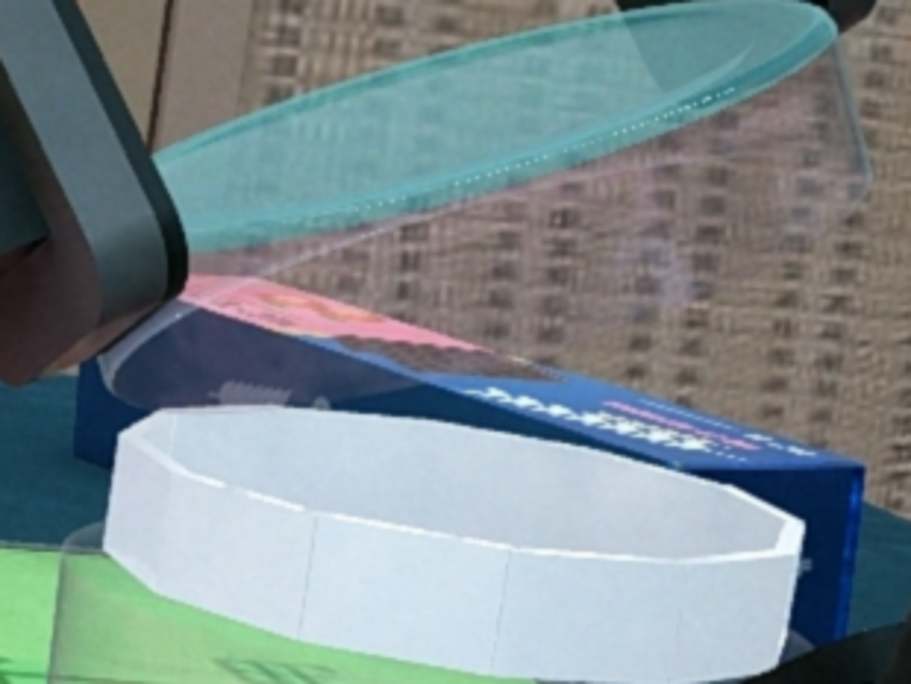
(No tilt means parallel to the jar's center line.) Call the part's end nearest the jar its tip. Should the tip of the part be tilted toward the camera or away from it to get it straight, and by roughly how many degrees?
Toward the camera, 7°
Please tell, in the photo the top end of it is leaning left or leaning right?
left
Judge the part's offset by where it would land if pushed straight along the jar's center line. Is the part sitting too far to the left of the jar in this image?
Yes
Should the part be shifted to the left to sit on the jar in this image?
No
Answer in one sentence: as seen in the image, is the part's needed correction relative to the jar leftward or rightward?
Its needed correction is rightward.
